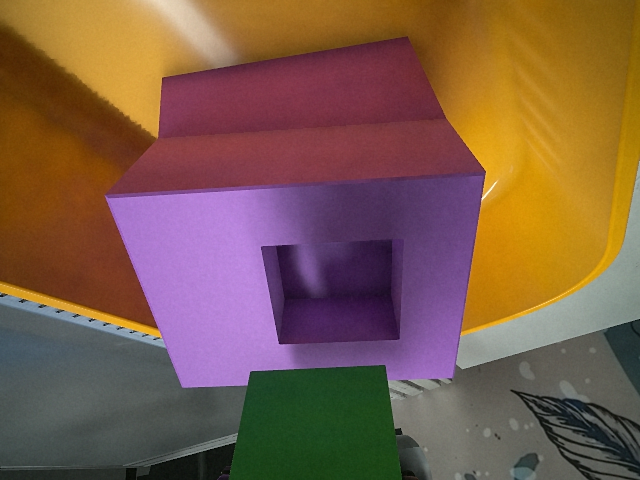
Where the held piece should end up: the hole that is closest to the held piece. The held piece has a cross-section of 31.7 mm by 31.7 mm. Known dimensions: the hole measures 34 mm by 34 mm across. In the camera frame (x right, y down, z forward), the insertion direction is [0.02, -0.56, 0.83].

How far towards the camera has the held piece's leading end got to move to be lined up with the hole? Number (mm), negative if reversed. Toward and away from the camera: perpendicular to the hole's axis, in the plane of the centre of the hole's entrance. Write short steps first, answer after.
Leading end at (322, 410), hole at (335, 296)
Gap along the axis ≈ 18.2 mm
Pushed straight in, it lands at (323, 353)
Its miss has a component of 57.1 px away from the camera
Scale that way ≈ 2.62 px/mm
Offset = 57.1 / 2.62 = 21.8 mm
Answer: +21.8

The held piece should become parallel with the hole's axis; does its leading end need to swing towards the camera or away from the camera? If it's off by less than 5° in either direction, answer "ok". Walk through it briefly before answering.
If it were straight, the held piece would be seen about 56° from end-on
It's seen about 55° from end-on
Its tail end leans 56 - 55 = 1° towards the camera, so its leading end points away from the camera
Answer: ok

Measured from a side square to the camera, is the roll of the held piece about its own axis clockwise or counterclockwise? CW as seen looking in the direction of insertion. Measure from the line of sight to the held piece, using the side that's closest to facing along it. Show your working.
Across its leading end, its midline runs from (260, 412) to (386, 407)
Square to the camera, that would run from (260, 409) to (385, 411)
So it's rolled about 6° counterclockwise
Answer: counterclockwise

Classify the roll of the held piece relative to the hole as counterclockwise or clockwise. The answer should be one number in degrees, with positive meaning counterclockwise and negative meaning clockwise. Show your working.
Across its leading end, its midline runs from (260, 412) to (386, 407)
Matched to the hole, that would run from (260, 412) to (386, 408)
So it's rolled about 1° counterclockwise
Answer: +1

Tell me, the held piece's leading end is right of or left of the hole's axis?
left

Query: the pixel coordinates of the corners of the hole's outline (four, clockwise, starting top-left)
(260, 246), (403, 238), (399, 339), (278, 344)

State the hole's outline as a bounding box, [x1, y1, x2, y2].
[260, 238, 403, 344]

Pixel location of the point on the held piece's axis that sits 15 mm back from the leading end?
(322, 469)

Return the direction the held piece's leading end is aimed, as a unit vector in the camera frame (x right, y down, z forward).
[0.02, -0.54, 0.84]

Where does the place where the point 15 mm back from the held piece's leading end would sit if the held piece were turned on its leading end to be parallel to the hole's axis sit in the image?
(322, 470)

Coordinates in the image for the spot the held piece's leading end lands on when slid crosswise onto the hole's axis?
(336, 351)
